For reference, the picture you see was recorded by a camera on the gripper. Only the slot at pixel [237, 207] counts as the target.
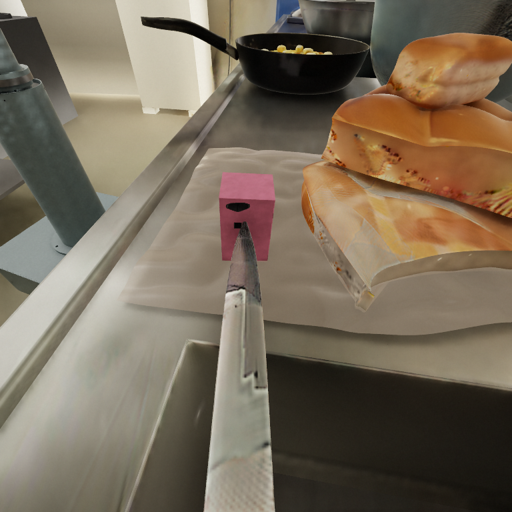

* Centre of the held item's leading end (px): (244, 222)
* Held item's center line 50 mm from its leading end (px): (243, 276)
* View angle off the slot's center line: 36°
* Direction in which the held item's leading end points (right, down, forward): [-0.02, -0.65, 0.76]
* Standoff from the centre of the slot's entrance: 7.3 mm
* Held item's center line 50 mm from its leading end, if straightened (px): (243, 282)

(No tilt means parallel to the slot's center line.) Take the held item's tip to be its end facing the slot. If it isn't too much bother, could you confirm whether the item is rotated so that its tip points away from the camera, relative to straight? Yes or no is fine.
Yes

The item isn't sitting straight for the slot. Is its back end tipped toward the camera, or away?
Toward

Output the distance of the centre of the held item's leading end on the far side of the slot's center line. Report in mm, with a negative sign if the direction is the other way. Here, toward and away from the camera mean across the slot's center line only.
6.5

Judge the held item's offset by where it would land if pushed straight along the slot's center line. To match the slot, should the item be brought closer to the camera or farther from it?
Closer

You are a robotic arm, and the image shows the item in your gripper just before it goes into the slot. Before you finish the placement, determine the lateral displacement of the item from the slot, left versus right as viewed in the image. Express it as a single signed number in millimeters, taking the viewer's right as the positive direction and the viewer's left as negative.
+4.9 mm

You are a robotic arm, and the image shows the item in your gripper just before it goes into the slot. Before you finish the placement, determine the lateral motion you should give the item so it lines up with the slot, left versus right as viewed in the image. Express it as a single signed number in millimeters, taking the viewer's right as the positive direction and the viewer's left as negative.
-4.9 mm
